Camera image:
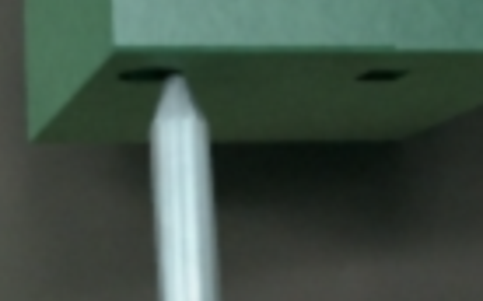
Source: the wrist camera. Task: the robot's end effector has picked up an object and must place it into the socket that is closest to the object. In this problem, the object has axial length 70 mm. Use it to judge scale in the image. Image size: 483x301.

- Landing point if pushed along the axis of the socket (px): (174, 65)
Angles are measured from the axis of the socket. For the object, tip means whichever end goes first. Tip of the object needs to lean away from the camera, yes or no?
No
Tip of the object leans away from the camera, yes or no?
Yes
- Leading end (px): (175, 77)
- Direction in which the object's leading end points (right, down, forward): [-0.04, -0.90, 0.42]
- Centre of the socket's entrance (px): (150, 75)
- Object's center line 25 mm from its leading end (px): (187, 266)
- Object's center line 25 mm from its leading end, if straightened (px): (186, 272)
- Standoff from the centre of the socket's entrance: 2 mm
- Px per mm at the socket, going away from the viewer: 1.5
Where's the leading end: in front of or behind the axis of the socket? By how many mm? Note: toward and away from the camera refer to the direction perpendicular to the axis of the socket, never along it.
Hard to tell from this view: somewhere between 12 mm in front and 2 mm in front. A closer look or another angle would help.
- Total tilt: 9.6 deg
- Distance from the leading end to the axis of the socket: 6 mm
